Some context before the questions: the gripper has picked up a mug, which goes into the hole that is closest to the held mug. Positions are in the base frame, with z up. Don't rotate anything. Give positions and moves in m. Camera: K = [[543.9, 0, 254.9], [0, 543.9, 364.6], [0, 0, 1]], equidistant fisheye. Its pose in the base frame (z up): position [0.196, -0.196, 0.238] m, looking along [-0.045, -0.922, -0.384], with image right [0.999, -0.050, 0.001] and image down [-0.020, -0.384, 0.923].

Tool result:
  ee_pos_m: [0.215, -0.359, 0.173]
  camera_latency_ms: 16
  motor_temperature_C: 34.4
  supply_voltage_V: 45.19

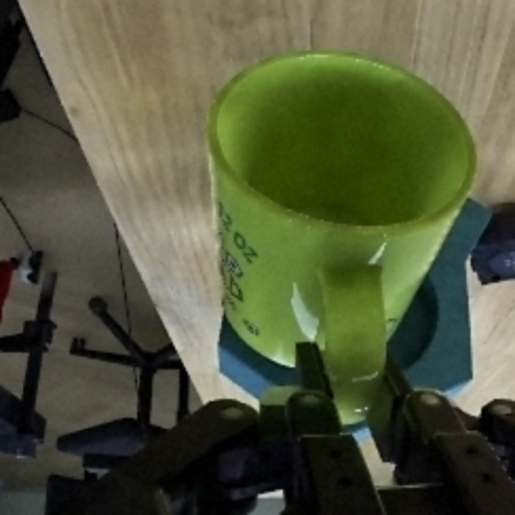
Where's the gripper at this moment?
[0.215, -0.359, 0.173]
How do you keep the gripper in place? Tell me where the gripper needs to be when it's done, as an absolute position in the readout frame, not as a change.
[0.215, -0.359, 0.173]
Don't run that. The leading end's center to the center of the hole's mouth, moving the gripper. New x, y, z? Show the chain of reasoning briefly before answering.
Now at [0.215, -0.359, 0.173]
Move by [0.021, -0.022, -0.006]
x: 0.215 + 0.021 = 0.236
y: -0.359 - 0.022 = -0.381
z: 0.173 - 0.006 = 0.167
=> [0.236, -0.381, 0.167]
